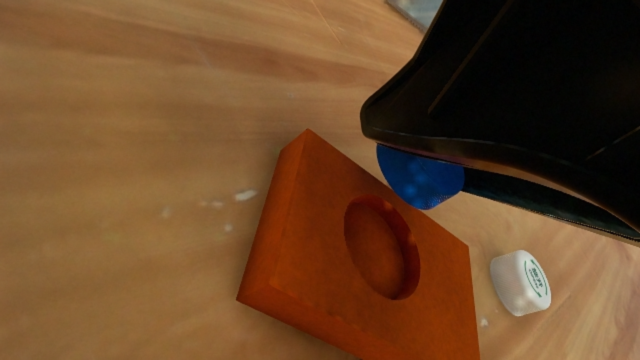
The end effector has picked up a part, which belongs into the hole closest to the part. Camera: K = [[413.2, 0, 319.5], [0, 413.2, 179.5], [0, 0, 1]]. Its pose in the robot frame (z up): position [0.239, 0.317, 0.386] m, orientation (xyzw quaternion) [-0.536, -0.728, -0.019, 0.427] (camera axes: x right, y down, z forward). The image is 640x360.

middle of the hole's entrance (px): (384, 244)
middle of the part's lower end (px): (408, 169)
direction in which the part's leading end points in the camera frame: [-0.59, 0.46, 0.66]
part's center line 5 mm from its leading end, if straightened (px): (420, 163)
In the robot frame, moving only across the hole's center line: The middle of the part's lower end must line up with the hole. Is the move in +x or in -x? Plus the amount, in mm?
24 mm +x
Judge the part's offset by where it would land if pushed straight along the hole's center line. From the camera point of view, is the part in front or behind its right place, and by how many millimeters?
Behind, 16 mm
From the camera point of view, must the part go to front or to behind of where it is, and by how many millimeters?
To front, 16 mm
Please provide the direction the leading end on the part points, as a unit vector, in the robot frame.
[0.01, 0.07, -1.00]
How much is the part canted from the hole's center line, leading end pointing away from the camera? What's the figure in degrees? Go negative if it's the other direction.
3
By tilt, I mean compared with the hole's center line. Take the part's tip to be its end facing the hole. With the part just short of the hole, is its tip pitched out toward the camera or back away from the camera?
Back away from the camera
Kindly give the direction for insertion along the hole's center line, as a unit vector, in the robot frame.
[0.00, 0.00, -1.00]
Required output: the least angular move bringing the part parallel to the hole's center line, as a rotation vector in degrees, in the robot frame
[-4, 0, 0]
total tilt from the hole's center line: 4 degrees
